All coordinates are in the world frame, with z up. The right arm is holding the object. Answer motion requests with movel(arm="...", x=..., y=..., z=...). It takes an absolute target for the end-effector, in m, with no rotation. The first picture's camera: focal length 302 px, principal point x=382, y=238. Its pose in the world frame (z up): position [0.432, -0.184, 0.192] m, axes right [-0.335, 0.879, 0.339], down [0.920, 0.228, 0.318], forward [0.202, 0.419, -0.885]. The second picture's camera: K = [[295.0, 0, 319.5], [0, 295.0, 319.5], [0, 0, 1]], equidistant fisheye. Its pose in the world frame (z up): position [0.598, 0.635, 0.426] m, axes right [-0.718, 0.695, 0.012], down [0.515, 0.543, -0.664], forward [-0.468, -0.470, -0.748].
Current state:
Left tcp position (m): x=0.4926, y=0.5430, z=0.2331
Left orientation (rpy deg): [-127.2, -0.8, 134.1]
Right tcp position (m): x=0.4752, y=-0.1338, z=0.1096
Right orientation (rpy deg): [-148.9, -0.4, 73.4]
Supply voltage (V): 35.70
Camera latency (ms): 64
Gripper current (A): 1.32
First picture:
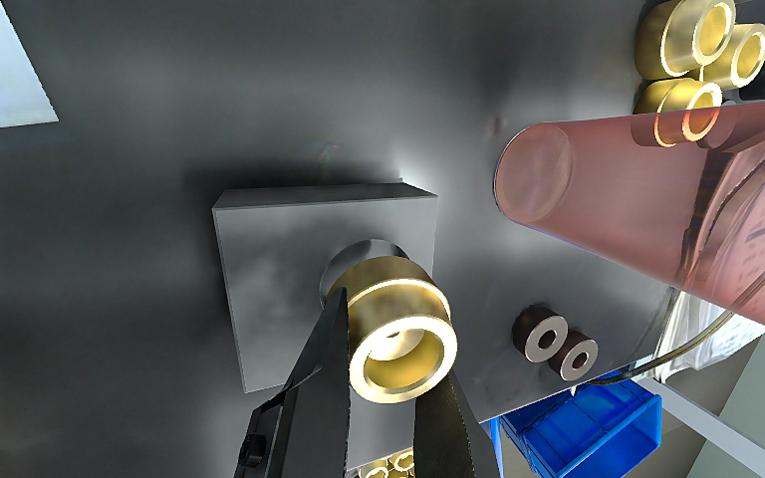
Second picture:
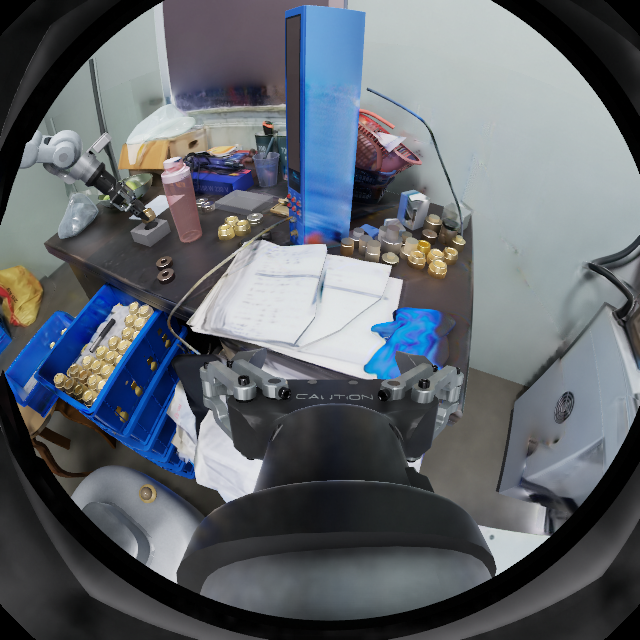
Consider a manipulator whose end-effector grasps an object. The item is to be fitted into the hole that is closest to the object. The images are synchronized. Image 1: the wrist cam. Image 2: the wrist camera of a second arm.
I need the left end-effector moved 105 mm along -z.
movel(arm="left", x=0.4926, y=0.5430, z=0.1281)
